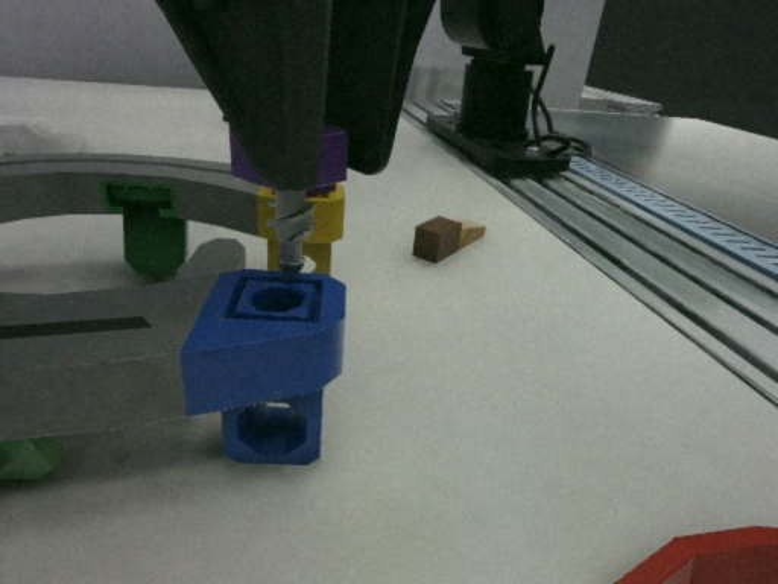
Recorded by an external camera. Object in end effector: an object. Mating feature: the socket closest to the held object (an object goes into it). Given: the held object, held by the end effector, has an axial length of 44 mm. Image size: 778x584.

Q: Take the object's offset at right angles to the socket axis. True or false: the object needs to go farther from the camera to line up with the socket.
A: False
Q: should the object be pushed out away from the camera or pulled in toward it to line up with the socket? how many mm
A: pulled in toward the camera, 10.8 mm
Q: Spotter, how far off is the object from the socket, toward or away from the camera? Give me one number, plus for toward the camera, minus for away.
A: -10.8 mm
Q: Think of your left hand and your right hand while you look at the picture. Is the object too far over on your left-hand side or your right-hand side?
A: It's too far over on the right-hand side.
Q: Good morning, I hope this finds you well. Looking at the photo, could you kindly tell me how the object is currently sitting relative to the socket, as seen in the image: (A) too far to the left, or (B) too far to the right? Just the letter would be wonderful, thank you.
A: B
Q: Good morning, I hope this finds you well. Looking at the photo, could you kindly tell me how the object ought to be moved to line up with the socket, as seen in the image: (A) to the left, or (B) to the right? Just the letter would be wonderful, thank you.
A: A
